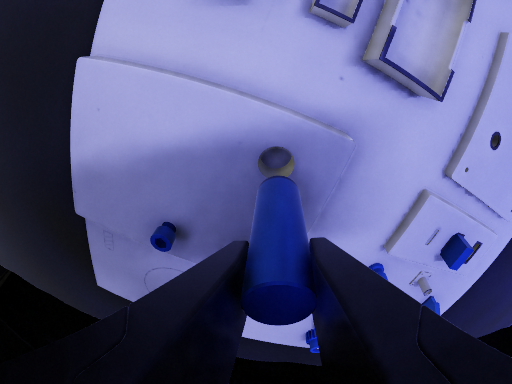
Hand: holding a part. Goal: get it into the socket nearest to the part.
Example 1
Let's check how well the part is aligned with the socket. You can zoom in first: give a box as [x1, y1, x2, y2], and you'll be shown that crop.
[140, 100, 390, 350]
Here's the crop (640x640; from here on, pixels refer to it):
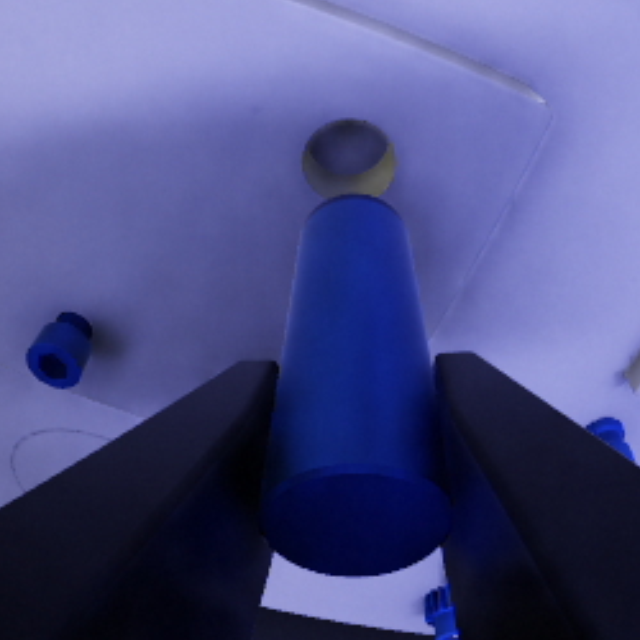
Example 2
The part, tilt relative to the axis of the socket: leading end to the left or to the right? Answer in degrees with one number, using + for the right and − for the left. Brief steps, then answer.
Leading end at x=354, y=242
30 mm back along its center line: x=355, y=375
If it were straight, that would be at x=358, y=381
The difference has a component of 2.4 px to the left
At about 9.51 px/mm, that's 2.4 / 9.51 = 0.3 mm
Its back end leans asin(0.3 / 30) = 1° that way, so its leading end points to the right
Final answer: +1
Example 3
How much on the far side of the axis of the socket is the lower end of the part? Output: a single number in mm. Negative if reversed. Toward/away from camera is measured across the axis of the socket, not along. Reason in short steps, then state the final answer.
Leading end at x=354, y=242, socket at x=348, y=163
Gap along the axis ≈ 24.5 mm
Pushed straight in, it lands at x=351, y=176
Its miss has a component of 12.7 px further from the camera
Scale that way ≈ 5.08 px/mm
Offset = 12.7 / 5.08 = 2.5 mm
Final answer: +2.5
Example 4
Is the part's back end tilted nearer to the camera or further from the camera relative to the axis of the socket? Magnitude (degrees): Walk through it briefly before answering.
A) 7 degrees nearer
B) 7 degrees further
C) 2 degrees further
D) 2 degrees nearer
Leading end at x=354, y=242
30 mm back along its center line: x=355, y=375
If it were straight, that would be at x=358, y=381
The difference has a component of 5.6 px nearer to the camera
At about 7.0 px/mm, that's 5.6 / 7.0 = 0.8 mm
Its back end leans asin(0.8 / 30) = 2° that way, so its leading end points further from the camera
Final answer: D
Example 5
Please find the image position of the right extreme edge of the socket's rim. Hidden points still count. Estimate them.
x=395, y=162
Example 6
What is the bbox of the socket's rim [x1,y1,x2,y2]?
[302, 119, 395, 205]
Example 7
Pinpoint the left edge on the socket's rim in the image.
x=301, y=165
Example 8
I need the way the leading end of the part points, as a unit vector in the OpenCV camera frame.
[0.07, -0.46, 0.89]
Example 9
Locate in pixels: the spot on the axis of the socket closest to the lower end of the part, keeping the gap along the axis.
x=350, y=227
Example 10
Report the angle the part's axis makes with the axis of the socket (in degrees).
2
